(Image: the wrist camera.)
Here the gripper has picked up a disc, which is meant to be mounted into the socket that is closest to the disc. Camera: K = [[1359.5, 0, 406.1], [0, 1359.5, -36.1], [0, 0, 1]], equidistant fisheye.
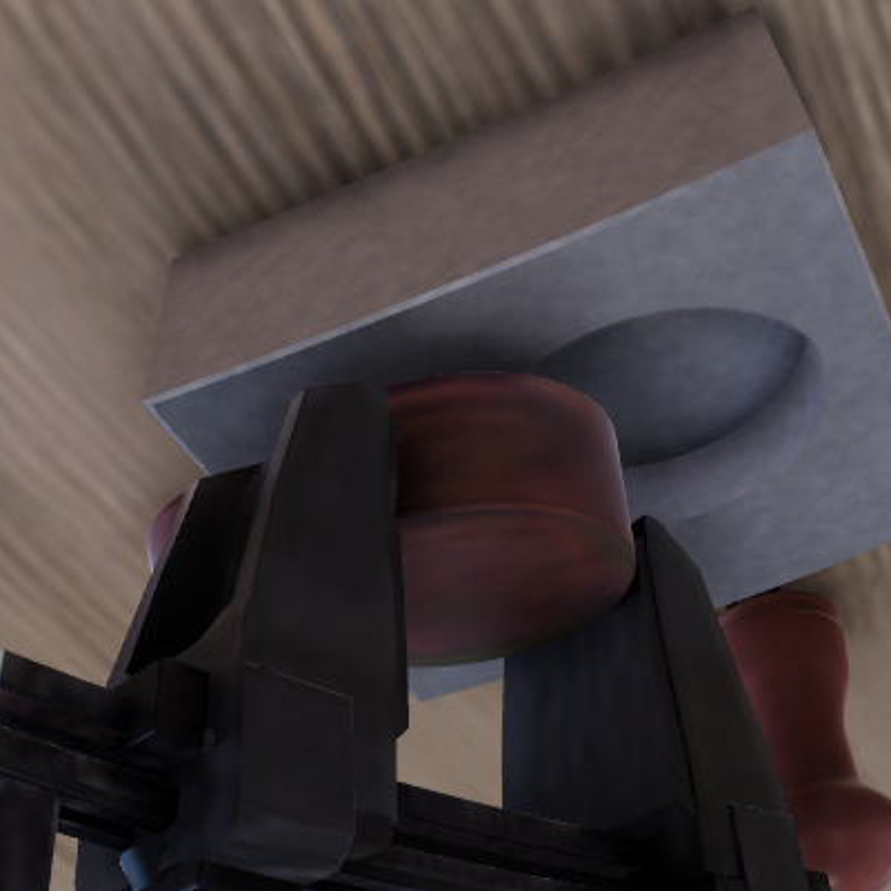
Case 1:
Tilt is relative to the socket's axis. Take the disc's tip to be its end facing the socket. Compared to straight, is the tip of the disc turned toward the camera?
Yes
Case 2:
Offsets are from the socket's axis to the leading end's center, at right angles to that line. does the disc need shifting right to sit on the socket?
yes
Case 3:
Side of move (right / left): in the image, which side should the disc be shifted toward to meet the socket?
Right
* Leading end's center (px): (442, 464)
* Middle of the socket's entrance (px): (654, 428)
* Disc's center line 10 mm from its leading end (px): (446, 536)
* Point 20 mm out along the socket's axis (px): (679, 556)
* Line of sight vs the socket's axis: 46.6°
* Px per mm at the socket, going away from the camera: 5.7
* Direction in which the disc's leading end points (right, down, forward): [-0.02, -0.55, 0.84]
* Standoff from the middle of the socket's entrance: 3.8 mm
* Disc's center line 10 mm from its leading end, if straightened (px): (445, 529)
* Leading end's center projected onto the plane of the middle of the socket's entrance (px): (442, 441)
